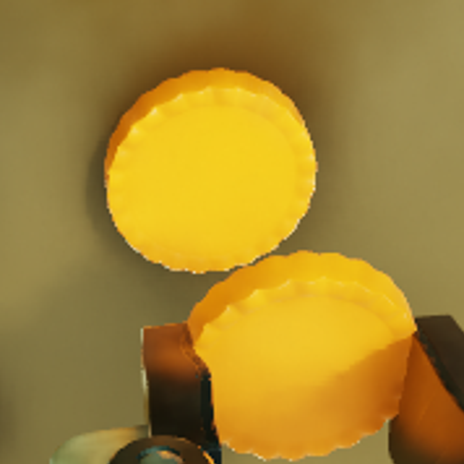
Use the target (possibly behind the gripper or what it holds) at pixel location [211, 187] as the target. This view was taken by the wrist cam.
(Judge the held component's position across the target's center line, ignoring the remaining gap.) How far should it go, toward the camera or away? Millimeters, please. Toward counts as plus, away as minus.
+8.7 mm

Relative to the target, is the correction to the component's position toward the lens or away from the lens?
Toward the lens

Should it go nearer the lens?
Yes

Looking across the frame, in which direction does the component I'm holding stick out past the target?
To the right.

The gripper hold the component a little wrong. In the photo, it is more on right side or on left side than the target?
Right side

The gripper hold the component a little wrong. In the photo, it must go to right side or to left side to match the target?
Left side
